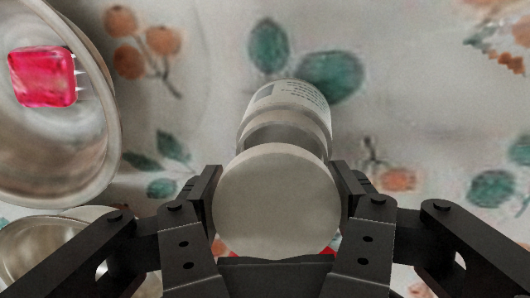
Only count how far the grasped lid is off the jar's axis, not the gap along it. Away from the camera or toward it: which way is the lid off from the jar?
away
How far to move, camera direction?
7 mm toward the camera.
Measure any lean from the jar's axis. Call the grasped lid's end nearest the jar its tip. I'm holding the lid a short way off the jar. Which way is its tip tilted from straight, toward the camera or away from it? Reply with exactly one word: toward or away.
away
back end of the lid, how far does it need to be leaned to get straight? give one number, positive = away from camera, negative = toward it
+13°
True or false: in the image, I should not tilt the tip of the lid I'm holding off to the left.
True
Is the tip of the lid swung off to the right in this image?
No.
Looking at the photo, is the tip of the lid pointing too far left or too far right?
It's pointing too far left.
